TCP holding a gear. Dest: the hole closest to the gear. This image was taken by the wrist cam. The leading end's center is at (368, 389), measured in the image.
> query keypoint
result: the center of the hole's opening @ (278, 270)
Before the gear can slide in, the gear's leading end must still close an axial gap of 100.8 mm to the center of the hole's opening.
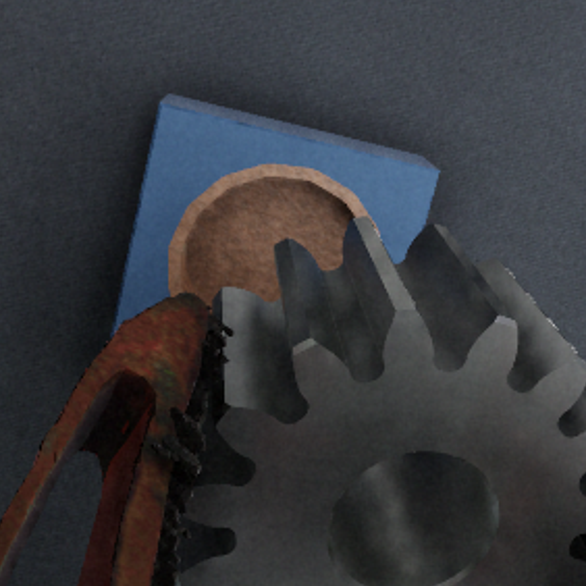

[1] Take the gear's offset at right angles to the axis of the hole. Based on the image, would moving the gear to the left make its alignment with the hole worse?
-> No
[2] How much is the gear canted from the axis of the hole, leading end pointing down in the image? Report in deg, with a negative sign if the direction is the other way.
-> -5.8
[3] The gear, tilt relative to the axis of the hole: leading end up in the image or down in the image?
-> up
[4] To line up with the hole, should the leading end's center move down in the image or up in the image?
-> down
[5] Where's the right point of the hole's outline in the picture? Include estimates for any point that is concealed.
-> (372, 265)
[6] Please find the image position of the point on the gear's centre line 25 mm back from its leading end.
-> (414, 526)
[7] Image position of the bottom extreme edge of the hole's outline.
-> (281, 359)
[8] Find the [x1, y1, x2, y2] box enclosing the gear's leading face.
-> [181, 216, 542, 541]
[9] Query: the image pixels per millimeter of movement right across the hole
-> 4.5
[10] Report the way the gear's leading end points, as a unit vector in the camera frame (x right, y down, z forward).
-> [-0.20, -0.33, 0.92]
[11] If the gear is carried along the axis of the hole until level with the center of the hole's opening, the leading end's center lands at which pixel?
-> (311, 208)
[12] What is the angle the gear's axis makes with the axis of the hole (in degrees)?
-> 6.2°
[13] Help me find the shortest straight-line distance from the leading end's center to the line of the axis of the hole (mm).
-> 16.0 mm
